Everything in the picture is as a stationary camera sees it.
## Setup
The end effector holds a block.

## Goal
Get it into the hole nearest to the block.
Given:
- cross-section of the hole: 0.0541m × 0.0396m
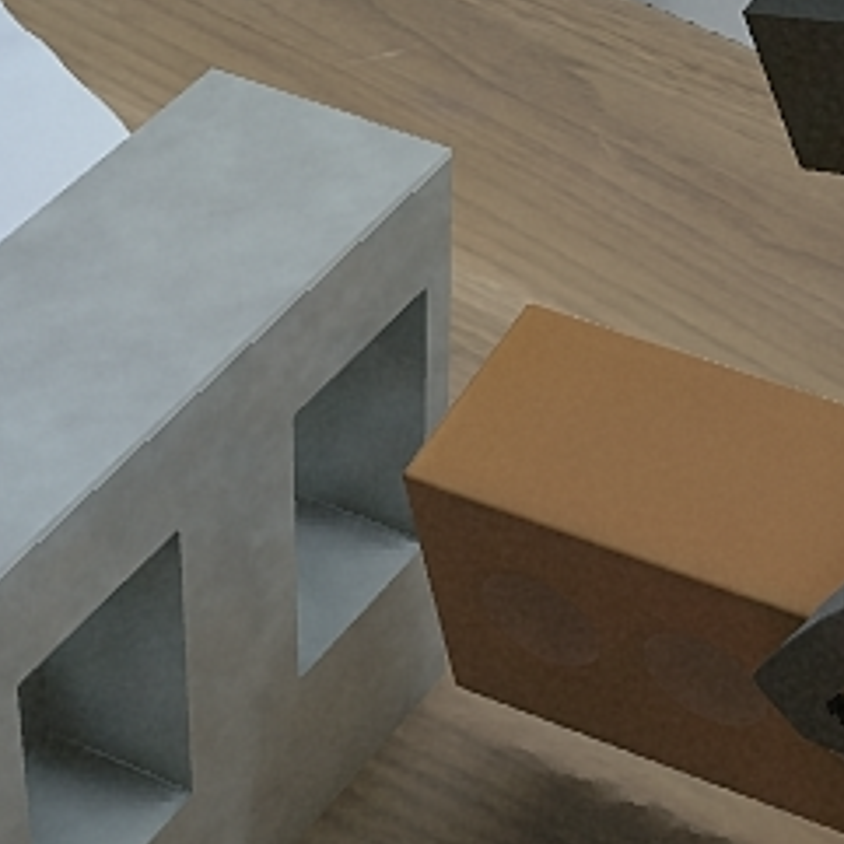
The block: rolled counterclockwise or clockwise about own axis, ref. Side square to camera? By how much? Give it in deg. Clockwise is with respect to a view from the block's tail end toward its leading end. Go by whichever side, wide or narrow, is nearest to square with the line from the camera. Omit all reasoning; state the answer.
34° clockwise
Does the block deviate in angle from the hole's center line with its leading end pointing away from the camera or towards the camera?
away
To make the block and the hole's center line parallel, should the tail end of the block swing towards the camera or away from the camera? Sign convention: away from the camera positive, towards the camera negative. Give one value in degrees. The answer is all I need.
3
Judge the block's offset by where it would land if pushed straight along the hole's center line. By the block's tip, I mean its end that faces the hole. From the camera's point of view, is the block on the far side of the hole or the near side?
The near side
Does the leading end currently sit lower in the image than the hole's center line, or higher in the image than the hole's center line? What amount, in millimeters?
5.3 mm higher
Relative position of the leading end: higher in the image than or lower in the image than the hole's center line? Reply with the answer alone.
higher
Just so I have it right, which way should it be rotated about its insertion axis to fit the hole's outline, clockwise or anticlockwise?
Clockwise
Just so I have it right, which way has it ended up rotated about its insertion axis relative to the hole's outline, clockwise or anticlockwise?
Anticlockwise
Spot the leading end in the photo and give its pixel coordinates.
(488, 495)
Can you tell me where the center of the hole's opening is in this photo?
(362, 483)
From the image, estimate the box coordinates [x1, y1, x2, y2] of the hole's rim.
[292, 285, 426, 680]
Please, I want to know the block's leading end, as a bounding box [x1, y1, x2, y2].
[398, 297, 569, 688]
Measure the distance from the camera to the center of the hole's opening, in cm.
55.1 cm
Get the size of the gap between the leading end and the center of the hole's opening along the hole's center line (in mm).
22.2
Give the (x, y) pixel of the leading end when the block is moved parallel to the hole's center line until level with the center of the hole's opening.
(367, 450)
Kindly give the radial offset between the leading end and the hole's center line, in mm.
6.0
